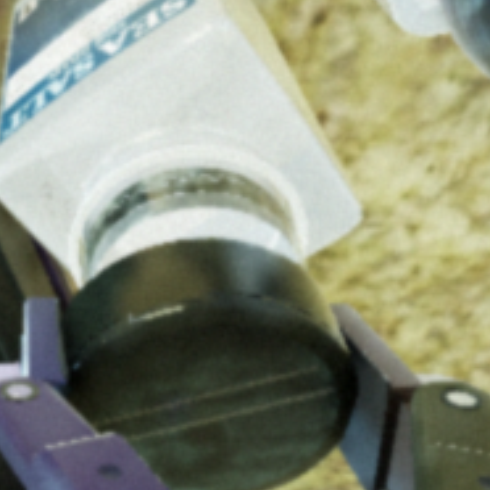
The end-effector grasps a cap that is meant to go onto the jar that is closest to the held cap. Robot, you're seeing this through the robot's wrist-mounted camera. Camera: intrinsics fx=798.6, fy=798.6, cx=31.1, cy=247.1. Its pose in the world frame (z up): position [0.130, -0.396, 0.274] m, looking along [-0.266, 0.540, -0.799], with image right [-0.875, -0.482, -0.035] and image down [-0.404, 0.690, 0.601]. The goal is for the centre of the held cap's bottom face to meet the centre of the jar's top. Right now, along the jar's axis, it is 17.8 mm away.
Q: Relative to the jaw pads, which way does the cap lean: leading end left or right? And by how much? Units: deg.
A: 0°

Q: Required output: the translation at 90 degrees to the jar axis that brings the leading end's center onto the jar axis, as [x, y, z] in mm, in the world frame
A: [-3.6, -0.2, 0.0]
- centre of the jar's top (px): [195, 293]
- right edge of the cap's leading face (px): [331, 320]

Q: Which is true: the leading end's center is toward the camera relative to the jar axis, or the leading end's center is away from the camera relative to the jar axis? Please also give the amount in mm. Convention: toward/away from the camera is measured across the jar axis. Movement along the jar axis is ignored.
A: toward, 2.3 mm

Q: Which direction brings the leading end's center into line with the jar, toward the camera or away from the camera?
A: away

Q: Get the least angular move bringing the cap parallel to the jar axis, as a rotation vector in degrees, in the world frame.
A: [0, 1, 0]

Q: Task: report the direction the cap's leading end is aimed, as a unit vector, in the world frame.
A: [0.02, 0.00, -1.00]

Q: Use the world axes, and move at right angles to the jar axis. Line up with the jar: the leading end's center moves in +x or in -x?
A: -x
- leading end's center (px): [191, 344]
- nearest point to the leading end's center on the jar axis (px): [206, 350]

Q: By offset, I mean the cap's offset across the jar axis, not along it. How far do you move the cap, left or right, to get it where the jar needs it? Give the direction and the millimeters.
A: 2.8 mm right

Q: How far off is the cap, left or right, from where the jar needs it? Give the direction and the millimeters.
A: 2.8 mm left
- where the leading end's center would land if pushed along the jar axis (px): [181, 287]
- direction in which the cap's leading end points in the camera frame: [0.02, -0.61, 0.80]
